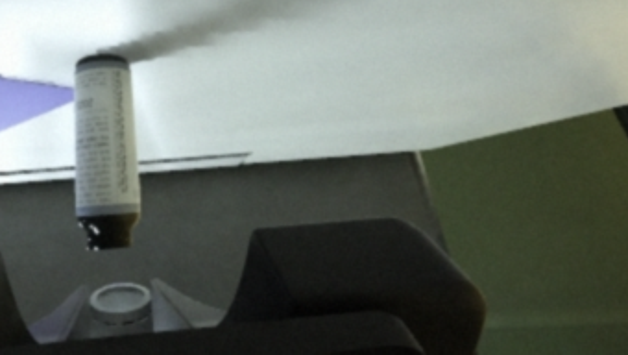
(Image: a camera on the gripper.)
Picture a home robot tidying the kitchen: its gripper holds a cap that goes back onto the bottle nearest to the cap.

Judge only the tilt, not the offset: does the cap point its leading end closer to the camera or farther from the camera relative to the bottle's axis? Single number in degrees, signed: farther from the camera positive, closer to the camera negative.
-13
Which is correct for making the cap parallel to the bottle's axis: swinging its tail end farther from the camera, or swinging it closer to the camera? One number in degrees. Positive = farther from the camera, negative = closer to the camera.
-13
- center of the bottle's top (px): (109, 247)
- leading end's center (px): (120, 296)
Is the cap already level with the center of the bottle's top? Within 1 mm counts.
no
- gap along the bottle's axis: 14.6 mm
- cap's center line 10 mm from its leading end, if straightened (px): (122, 332)
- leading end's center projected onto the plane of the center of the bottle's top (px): (118, 247)
